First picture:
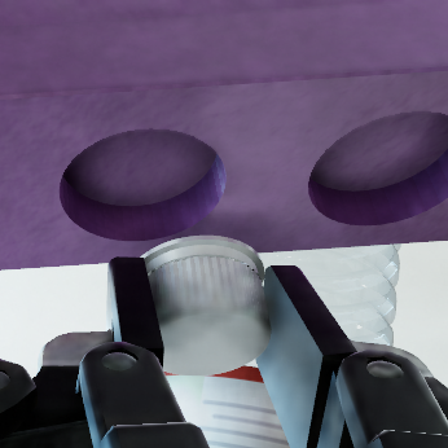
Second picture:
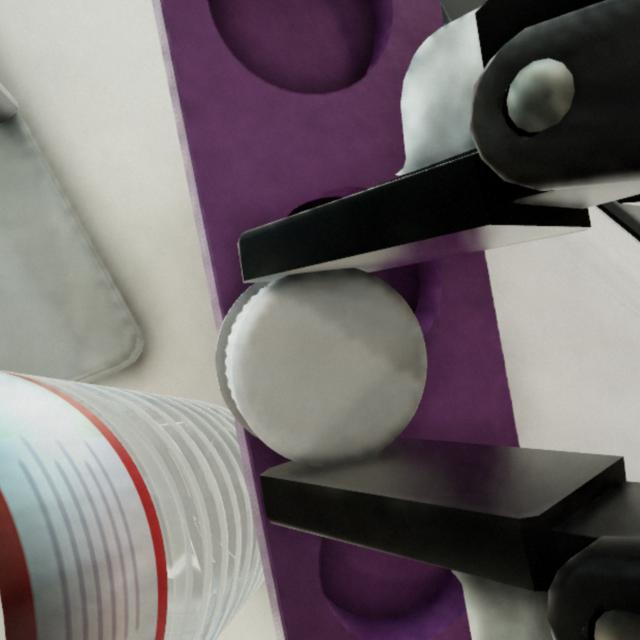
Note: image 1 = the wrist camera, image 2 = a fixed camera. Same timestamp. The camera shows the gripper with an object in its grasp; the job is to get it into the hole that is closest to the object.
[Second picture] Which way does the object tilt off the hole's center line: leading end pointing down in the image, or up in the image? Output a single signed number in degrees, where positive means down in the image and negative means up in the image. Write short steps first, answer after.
Leading end at (307, 357)
10 mm back along its center line: (323, 362)
If it were straight, that would be at (324, 363)
The difference has a component of 1.8 px up in the image
At about 7.48 px/mm, that's 1.8 / 7.48 = 0.2 mm
Its back end leans asin(0.2 / 10) = 1° that way, so its leading end points down in the image
=> 1

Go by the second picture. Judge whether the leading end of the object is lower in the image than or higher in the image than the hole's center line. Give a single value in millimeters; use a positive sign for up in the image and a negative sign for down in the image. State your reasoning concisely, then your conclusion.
Leading end at (307, 357), hole at (356, 280)
Gap along the axis ≈ 11.8 mm
Pushed straight in, it lands at (291, 351)
Its miss has a component of 70.6 px down in the image
Scale that way ≈ 5.79 px/mm
Offset = 70.6 / 5.79 = 12.2 mm
=> -12.2

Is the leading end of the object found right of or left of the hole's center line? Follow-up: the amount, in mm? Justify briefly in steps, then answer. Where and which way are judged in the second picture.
Leading end at (307, 357), hole at (356, 280)
Gap along the axis ≈ 11.8 mm
Pushed straight in, it lands at (291, 351)
Its miss has a component of 65.2 px left
Scale that way ≈ 5.6 px/mm
Offset = 65.2 / 5.6 = 11.6 mm
=> 11.6 mm left
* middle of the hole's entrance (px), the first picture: (142, 189)
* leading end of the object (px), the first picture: (195, 275)
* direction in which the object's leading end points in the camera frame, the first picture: [-0.03, -0.78, 0.62]
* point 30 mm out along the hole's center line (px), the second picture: (429, 271)
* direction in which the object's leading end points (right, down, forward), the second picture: [-0.27, 0.04, 0.96]
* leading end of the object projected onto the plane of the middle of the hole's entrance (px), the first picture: (187, 229)
